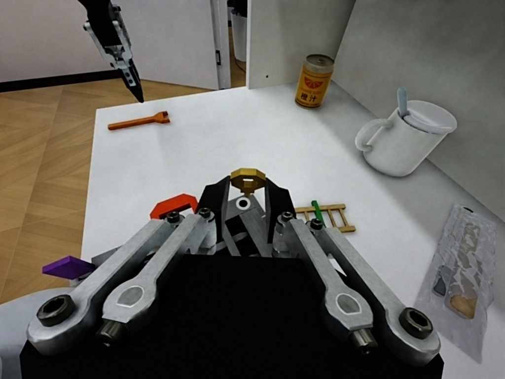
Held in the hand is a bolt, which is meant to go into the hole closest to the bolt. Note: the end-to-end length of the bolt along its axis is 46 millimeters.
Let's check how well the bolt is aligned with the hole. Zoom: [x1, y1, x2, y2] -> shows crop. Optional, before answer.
[190, 140, 290, 240]
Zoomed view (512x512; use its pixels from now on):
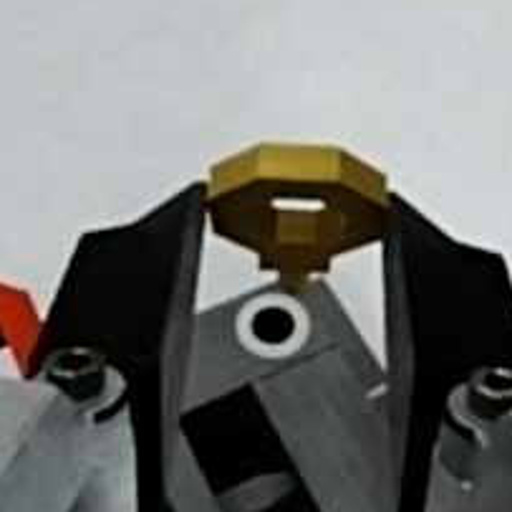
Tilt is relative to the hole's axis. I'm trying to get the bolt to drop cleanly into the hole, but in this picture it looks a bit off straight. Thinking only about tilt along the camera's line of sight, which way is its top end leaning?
Toward the camera
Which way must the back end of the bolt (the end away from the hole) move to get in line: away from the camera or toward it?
Away from the camera
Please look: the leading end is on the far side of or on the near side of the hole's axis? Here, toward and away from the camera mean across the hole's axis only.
Near side
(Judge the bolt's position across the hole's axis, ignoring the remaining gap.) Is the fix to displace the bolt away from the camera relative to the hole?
Yes
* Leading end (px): [293, 287]
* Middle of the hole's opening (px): [273, 325]
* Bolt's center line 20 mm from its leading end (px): [295, 240]
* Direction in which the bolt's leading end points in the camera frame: [-0.04, 0.41, 0.91]
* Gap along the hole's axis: 28.0 mm
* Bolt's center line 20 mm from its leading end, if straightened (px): [296, 220]
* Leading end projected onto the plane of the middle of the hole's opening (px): [290, 362]
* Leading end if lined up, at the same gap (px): [273, 247]
